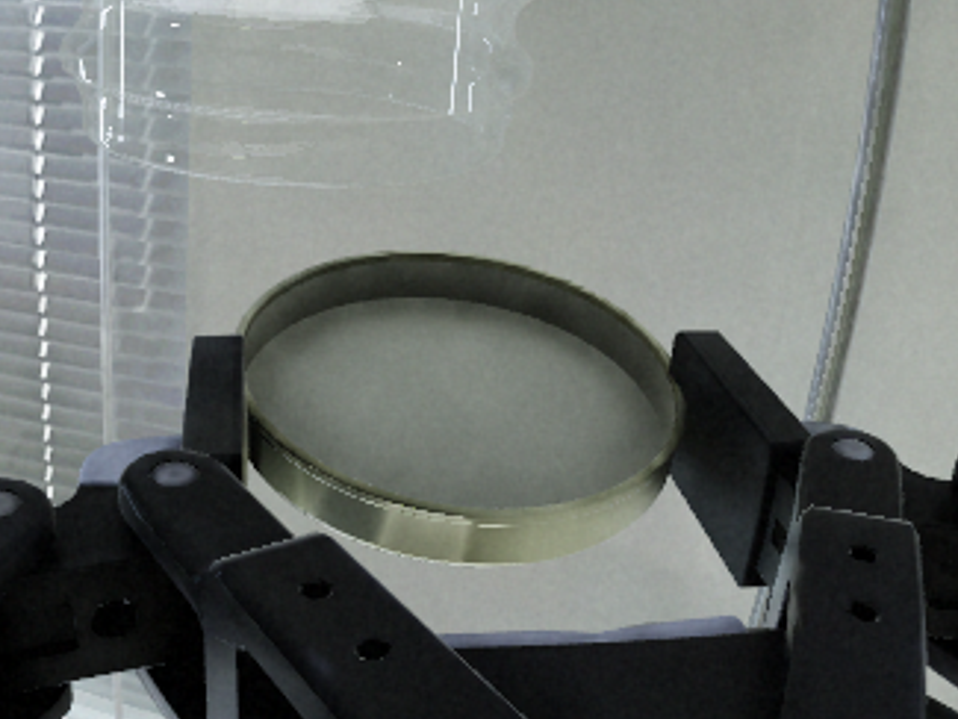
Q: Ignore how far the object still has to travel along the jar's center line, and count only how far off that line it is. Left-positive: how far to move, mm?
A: 26.2 mm
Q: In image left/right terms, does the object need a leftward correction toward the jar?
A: Yes
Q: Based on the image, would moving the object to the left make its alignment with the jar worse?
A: No
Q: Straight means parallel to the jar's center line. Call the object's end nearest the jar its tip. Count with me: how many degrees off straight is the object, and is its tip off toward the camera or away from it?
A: 9 degrees, toward the camera.
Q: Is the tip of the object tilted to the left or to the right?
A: The tip is tilted to the right.
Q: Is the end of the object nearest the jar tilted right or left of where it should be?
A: right
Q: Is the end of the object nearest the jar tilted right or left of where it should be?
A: right
